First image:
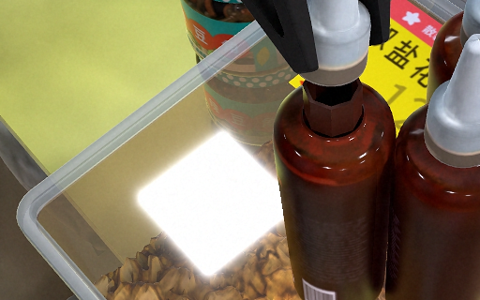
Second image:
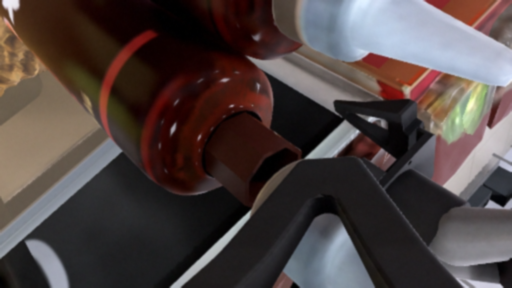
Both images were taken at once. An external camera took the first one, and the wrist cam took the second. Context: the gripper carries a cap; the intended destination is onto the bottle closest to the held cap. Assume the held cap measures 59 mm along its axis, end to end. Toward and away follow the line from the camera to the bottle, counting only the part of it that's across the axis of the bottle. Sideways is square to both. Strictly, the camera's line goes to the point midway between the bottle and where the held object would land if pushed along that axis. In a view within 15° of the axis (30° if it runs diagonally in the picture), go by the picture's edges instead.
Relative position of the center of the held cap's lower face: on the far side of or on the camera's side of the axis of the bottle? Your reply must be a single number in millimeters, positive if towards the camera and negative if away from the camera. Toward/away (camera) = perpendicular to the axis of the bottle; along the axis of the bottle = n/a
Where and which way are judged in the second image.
2.3

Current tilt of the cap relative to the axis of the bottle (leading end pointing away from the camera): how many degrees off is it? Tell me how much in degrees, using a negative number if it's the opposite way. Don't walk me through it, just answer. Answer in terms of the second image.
9

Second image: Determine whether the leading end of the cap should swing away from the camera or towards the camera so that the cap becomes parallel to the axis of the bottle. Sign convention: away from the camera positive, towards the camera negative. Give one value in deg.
-9
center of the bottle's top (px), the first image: (332, 84)
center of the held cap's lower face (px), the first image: (328, 59)
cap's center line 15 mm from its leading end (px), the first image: (331, 29)
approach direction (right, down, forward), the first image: [0.10, 0.53, 0.84]
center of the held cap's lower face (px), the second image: (291, 205)
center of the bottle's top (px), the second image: (273, 177)
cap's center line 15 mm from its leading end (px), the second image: (331, 238)
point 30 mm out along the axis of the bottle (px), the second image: (357, 244)
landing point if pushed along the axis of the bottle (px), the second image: (264, 182)
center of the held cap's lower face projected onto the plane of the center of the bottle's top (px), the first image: (329, 77)
